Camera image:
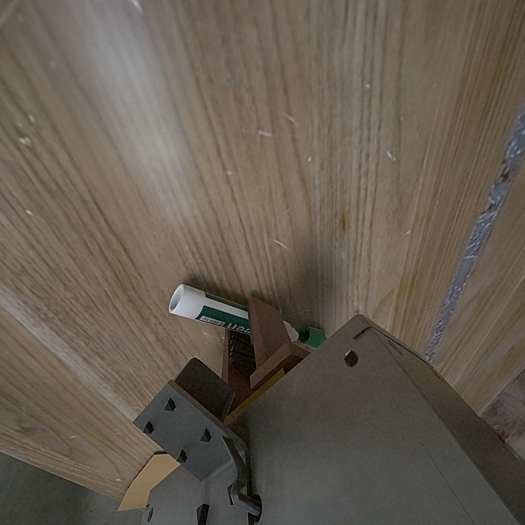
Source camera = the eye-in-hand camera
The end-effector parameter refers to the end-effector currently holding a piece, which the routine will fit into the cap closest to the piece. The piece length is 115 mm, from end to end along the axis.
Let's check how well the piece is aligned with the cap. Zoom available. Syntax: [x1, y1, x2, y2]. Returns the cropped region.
[250, 280, 350, 380]
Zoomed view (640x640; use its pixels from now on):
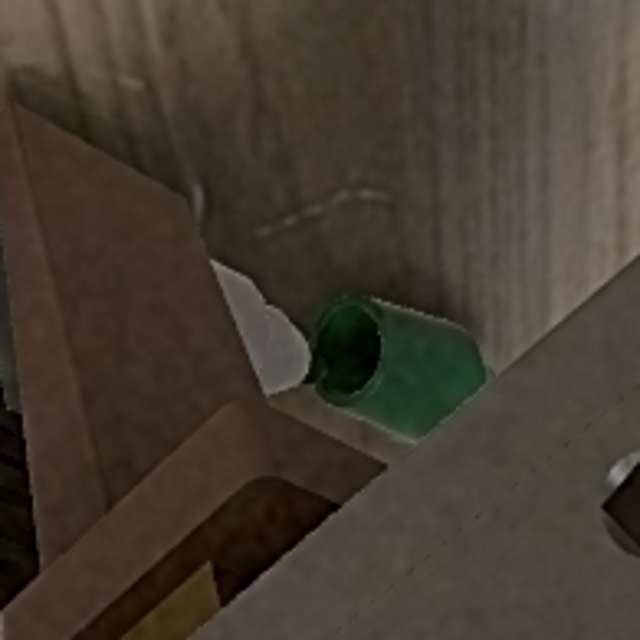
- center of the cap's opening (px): (346, 349)
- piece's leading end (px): (323, 370)
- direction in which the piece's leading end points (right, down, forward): [0.74, 0.40, 0.55]
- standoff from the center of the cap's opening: 4 mm
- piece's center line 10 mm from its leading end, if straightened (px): (271, 352)
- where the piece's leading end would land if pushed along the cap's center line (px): (346, 379)

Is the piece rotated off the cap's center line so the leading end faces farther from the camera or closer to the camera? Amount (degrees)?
farther, 6°

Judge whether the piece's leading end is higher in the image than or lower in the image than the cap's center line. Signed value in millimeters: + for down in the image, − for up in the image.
4

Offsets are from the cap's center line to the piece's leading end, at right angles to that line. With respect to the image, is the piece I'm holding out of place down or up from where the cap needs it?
down

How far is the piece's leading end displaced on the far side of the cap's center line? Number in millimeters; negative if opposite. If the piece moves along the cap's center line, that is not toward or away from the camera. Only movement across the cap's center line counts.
-2
